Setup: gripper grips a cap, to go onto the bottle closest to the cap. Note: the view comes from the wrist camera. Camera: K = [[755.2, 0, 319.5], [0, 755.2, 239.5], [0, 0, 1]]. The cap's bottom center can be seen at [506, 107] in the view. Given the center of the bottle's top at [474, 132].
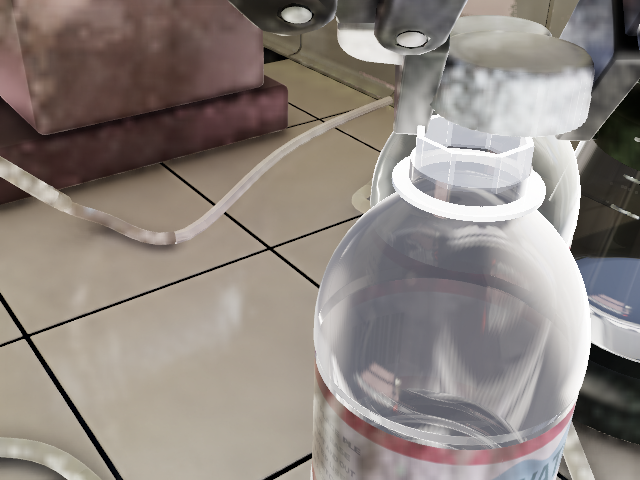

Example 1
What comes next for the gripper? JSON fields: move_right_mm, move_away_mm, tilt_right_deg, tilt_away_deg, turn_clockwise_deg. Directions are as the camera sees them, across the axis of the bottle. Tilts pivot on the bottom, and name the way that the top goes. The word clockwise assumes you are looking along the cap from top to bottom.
{"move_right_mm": -5.5, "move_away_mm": 2.8, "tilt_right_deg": 0, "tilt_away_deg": 0, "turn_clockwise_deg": 0}
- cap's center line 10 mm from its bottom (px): [514, 57]
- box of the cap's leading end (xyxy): [429, 82, 586, 138]
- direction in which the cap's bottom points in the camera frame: [-0.02, 0.86, 0.51]
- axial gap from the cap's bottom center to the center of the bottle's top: 7 mm
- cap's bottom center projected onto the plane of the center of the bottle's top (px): [501, 140]
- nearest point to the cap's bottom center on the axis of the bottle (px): [478, 99]
